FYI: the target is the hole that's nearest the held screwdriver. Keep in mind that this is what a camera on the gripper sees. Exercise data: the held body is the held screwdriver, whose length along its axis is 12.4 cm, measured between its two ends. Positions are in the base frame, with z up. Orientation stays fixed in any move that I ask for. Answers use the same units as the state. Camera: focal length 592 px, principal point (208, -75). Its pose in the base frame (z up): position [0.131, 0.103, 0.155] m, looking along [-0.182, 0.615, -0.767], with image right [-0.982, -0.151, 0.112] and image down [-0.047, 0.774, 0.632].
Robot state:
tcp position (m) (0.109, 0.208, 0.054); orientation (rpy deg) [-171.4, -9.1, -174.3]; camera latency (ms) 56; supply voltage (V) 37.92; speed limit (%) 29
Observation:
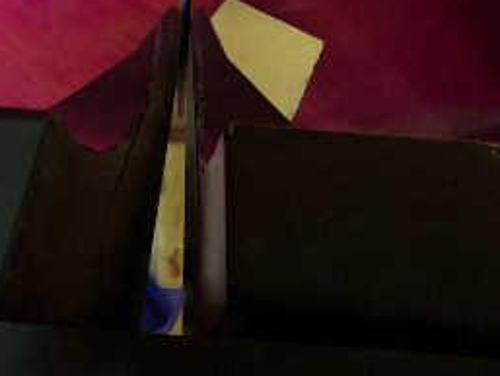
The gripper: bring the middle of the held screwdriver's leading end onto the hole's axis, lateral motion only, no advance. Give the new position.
(0.119, 0.208, 0.060)
